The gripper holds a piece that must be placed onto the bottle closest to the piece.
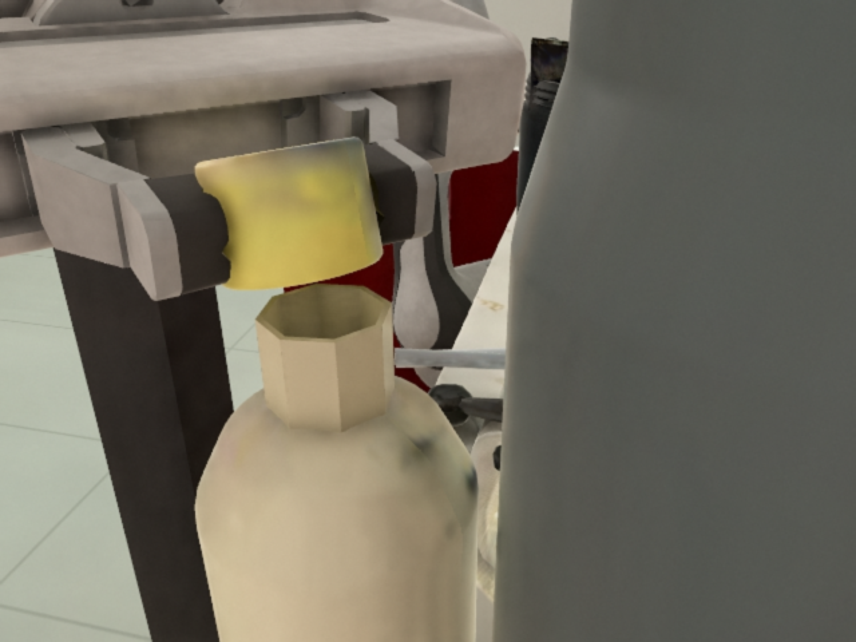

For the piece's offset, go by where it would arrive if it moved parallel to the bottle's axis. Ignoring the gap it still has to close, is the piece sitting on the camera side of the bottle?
No
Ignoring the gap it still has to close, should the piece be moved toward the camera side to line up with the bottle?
Yes
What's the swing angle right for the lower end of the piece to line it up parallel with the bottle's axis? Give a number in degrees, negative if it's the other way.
-6
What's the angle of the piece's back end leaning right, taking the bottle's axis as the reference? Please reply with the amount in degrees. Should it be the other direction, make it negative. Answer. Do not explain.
-6
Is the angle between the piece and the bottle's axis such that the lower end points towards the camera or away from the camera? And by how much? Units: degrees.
14° towards
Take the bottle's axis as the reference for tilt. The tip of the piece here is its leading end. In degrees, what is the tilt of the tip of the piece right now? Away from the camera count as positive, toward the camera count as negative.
-14°
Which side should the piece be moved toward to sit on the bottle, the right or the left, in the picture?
right
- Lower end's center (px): (303, 270)
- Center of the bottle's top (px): (325, 310)
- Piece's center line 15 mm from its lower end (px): (289, 198)
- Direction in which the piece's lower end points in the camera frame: [0.15, 0.96, 0.25]
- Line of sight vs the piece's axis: 81°
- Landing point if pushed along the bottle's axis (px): (306, 303)
